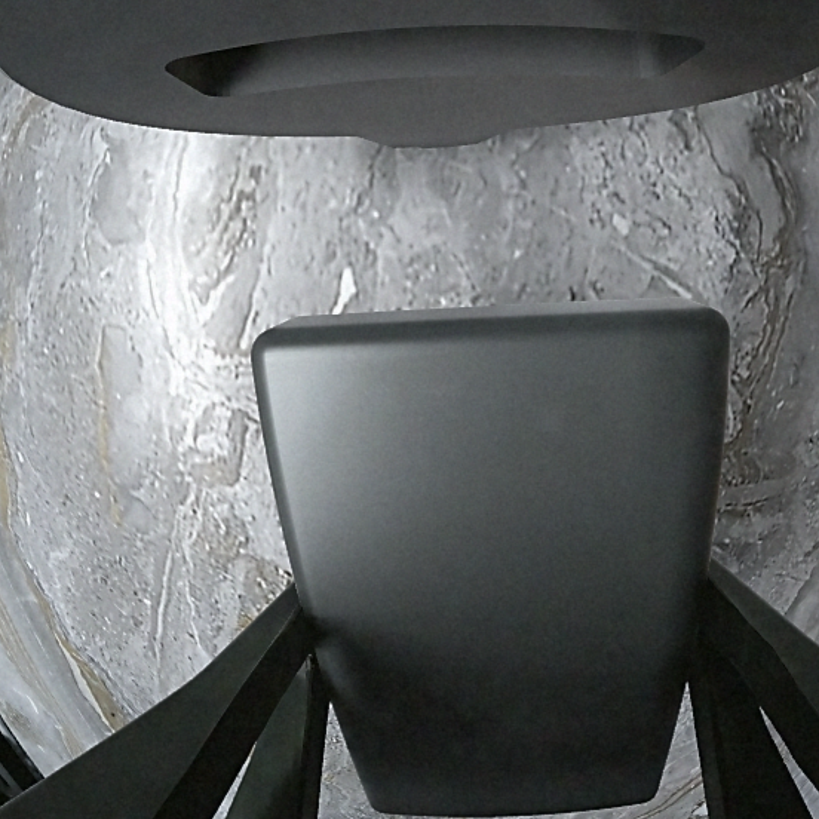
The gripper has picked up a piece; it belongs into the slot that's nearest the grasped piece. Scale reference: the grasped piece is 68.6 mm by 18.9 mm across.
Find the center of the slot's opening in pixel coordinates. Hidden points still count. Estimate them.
(436, 54)
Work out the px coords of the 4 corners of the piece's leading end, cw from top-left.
(246, 332), (289, 314), (689, 294), (732, 308)
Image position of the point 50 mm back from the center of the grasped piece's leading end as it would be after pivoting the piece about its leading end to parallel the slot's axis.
(501, 598)
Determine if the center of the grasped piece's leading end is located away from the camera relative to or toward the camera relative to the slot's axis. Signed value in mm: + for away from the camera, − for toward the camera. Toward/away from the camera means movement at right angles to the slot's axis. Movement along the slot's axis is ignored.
8
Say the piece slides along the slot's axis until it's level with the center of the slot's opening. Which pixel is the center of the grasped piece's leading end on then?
(476, 70)
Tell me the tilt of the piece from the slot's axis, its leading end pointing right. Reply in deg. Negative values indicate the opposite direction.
0
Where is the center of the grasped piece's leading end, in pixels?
(487, 311)
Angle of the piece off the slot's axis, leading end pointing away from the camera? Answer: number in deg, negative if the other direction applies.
-1
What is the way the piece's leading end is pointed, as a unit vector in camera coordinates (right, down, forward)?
[-0.05, -0.98, -0.17]
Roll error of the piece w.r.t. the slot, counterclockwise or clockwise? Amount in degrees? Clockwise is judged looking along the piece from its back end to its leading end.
Counterclockwise, 6 degrees
